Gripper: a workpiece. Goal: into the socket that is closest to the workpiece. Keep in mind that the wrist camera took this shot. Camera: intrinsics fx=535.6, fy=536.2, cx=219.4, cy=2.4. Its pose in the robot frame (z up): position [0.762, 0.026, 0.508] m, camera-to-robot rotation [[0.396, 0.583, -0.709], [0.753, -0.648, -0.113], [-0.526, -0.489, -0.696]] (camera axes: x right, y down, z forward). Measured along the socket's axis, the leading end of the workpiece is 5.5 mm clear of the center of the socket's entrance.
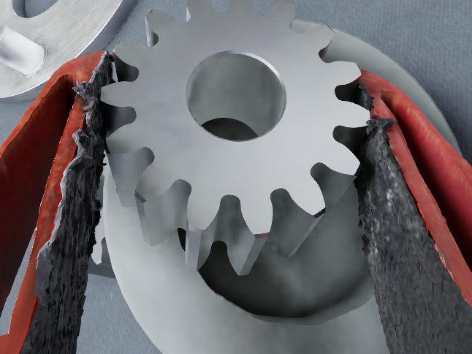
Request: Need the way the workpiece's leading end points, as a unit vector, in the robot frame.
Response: [-0.24, -0.53, -0.82]

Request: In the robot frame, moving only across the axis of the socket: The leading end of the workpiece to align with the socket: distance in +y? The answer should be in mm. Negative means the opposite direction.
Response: 7.2

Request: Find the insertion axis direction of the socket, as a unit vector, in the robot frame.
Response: [-0.40, -0.42, -0.81]

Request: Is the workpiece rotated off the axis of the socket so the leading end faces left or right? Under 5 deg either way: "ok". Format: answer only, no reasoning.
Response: ok

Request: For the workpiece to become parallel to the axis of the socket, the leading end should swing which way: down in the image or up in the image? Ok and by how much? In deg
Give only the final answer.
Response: up, 11 deg

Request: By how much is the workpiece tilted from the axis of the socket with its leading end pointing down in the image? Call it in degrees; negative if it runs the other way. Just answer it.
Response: 11

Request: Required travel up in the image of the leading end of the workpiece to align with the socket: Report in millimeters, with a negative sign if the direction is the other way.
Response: -4.9

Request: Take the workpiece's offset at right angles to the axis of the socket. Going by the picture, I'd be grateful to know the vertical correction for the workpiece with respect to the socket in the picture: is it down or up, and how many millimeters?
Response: Down, 4.9 mm
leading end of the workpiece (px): (224, 154)
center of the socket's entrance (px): (290, 185)
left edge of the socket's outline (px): (169, 185)
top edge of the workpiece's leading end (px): (223, 59)
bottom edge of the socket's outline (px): (298, 326)
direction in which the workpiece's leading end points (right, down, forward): [-0.06, 0.60, 0.80]
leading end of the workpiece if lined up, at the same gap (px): (295, 182)
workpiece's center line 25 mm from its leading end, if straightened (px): (234, 123)
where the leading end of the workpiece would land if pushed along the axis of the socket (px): (223, 159)
